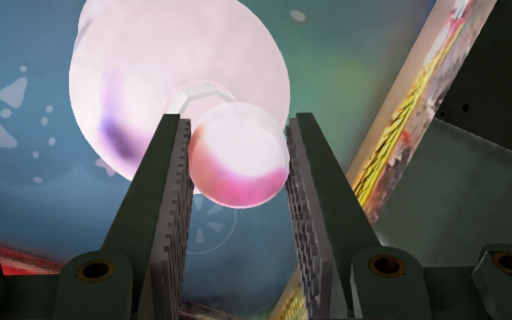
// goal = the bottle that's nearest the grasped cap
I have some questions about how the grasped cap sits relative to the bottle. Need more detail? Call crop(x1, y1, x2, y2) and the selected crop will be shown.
crop(100, 30, 330, 260)
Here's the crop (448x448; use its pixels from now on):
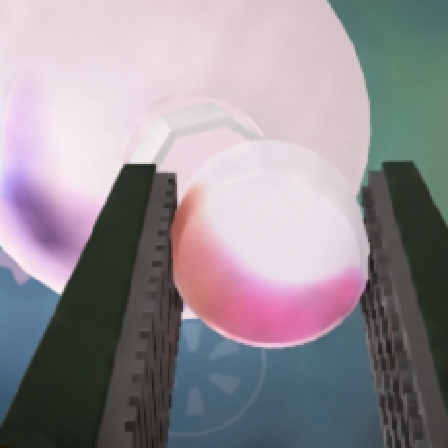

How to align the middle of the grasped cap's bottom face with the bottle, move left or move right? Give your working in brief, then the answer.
Leading end at (270, 228), bottle at (214, 189)
Gap along the axis ≈ 8.4 mm
Pushed straight on, it lands at (257, 212)
Its miss has a component of 42.1 px right
Scale that way ≈ 6.38 px/mm
Offset = 42.1 / 6.38 = 6.6 mm
Answer: left

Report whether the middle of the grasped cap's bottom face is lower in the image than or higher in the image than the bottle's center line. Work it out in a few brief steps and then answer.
Leading end at (270, 228), bottle at (214, 189)
Gap along the axis ≈ 8.4 mm
Pushed straight on, it lands at (257, 212)
Its miss has a component of 26.9 px down in the image
Scale that way ≈ 6.27 px/mm
Offset = 26.9 / 6.27 = 4.3 mm
Answer: lower

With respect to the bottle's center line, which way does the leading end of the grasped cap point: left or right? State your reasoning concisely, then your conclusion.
Leading end at (270, 228)
10 mm back along its center line: (270, 248)
If it were straight, that would be at (287, 248)
The difference has a component of 16.8 px left
At about 6.94 px/mm, that's 16.8 / 6.94 = 2.4 mm
Its rear end leans asin(2.4 / 10) = 14° that way, so its leading end points right
Answer: right

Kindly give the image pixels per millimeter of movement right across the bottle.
6.5

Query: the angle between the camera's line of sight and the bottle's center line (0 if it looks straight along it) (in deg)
19 deg

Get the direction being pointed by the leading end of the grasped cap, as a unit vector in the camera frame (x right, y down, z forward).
[-0.03, -0.30, 0.95]
